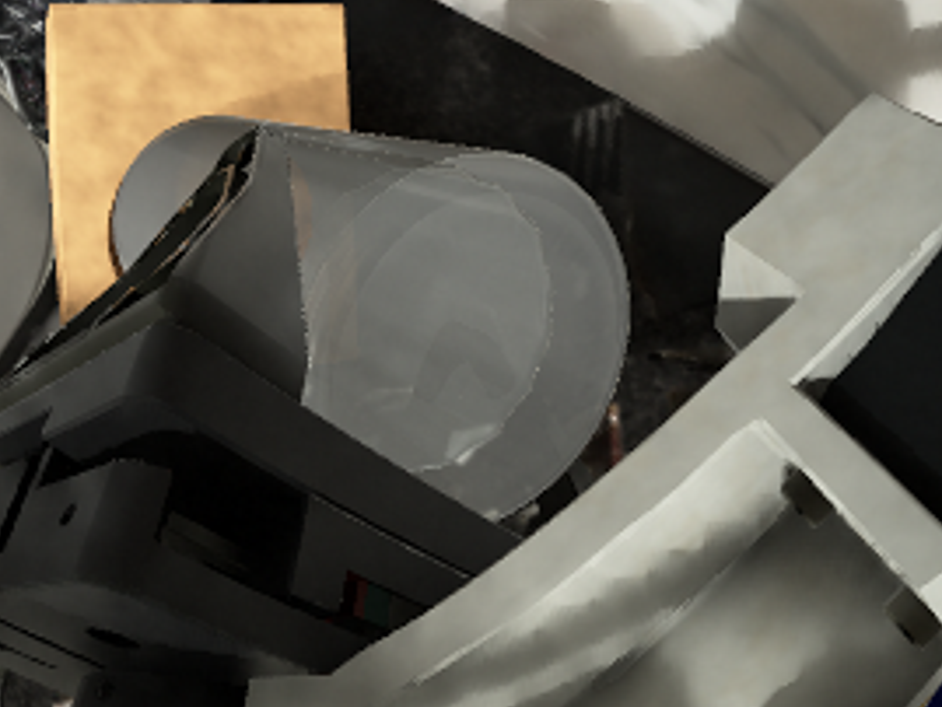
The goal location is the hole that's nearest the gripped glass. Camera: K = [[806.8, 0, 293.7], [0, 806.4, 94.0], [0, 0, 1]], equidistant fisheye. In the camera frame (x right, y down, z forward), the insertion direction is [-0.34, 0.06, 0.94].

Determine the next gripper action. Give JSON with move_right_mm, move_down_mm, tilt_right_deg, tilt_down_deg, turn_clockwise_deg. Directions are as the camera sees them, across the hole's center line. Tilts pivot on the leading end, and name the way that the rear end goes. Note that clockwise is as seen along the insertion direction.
{"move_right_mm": 3.3, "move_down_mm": 5.6, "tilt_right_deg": -2, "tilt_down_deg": -3, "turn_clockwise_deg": 0}
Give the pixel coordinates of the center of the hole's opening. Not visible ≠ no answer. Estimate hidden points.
(216, 233)
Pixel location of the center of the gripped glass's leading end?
(218, 221)
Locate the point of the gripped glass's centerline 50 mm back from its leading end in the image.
(274, 250)
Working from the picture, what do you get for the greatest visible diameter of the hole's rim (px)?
216 px
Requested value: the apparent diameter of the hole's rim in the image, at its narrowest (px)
208 px
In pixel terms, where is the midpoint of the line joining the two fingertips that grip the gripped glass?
(368, 239)
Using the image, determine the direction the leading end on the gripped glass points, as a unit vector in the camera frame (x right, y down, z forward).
[-0.37, 0.00, 0.93]
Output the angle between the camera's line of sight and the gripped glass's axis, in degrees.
18 deg
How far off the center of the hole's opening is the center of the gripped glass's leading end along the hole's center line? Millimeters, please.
Can't tell exactly at this size: probably 8 to 36 mm. A closer look would help.
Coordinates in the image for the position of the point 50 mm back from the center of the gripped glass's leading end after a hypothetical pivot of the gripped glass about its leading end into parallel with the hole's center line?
(268, 239)
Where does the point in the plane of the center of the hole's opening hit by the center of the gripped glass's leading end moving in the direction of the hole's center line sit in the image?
(206, 216)
